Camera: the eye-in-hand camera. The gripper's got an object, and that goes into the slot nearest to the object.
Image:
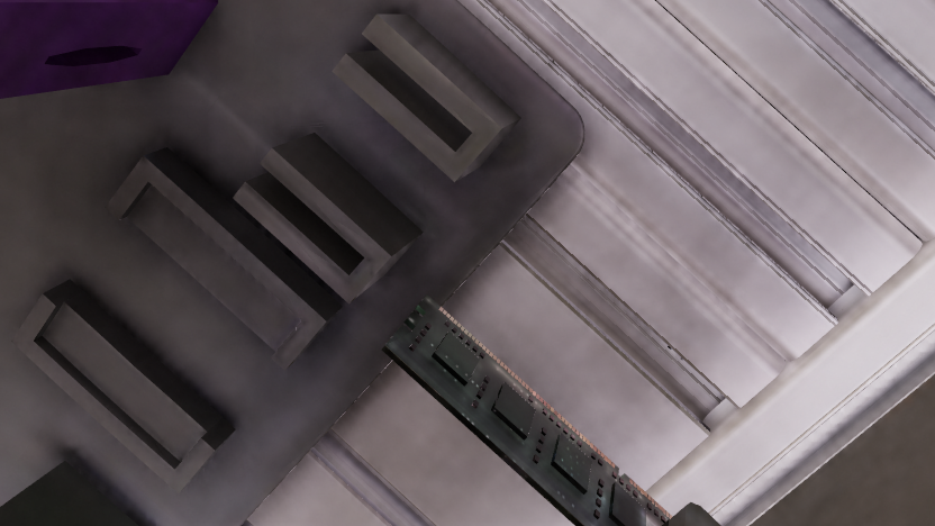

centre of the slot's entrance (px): [97, 55]
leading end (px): [405, 319]
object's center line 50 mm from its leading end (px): [600, 492]
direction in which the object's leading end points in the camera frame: [-0.75, -0.66, 0.02]
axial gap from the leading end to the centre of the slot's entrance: 81 mm
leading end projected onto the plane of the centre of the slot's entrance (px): [94, 41]

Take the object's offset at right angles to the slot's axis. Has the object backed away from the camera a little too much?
No

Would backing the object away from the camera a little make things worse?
No

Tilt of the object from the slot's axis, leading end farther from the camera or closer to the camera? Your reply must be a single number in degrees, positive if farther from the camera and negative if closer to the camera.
0
